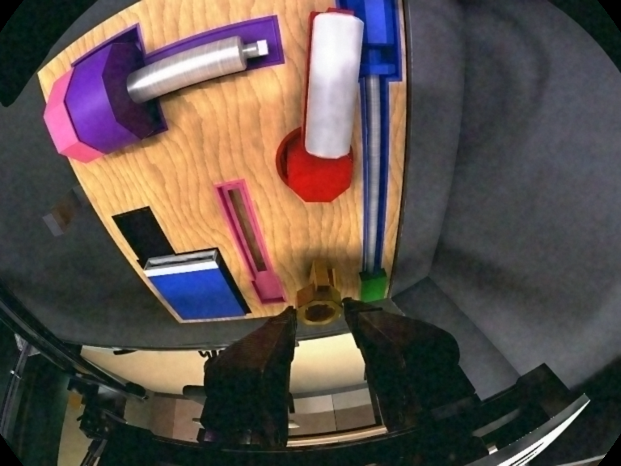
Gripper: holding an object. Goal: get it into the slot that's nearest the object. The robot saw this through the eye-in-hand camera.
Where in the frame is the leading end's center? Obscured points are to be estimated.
(314, 277)

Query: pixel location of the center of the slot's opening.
(330, 288)

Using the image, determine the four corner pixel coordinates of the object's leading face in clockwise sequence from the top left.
(313, 257), (325, 257), (315, 294), (305, 294)

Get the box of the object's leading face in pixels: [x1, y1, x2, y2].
[305, 257, 325, 294]

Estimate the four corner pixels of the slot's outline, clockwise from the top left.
(320, 271), (335, 268), (338, 302), (325, 304)

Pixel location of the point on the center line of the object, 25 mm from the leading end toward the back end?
(318, 309)

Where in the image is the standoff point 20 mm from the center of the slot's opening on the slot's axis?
(334, 312)

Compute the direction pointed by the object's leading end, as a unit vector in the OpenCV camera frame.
[-0.08, -0.63, 0.78]

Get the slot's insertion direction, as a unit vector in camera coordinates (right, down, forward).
[-0.09, -0.64, 0.76]

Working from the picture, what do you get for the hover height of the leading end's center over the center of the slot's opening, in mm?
1 mm

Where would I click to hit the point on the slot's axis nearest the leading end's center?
(330, 289)

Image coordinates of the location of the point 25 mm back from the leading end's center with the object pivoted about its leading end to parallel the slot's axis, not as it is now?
(319, 309)

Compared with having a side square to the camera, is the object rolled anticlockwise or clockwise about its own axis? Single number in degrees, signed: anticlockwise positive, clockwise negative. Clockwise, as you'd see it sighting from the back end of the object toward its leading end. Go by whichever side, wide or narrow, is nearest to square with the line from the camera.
-13.4

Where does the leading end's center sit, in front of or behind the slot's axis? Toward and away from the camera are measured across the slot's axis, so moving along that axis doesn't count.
In front

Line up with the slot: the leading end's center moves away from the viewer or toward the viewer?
Away

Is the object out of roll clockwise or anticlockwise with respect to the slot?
Clockwise

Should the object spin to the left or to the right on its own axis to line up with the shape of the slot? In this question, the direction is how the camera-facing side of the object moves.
Left

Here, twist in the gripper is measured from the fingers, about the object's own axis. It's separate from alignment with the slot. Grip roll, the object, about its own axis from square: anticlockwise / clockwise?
Clockwise

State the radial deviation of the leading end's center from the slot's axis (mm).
18 mm
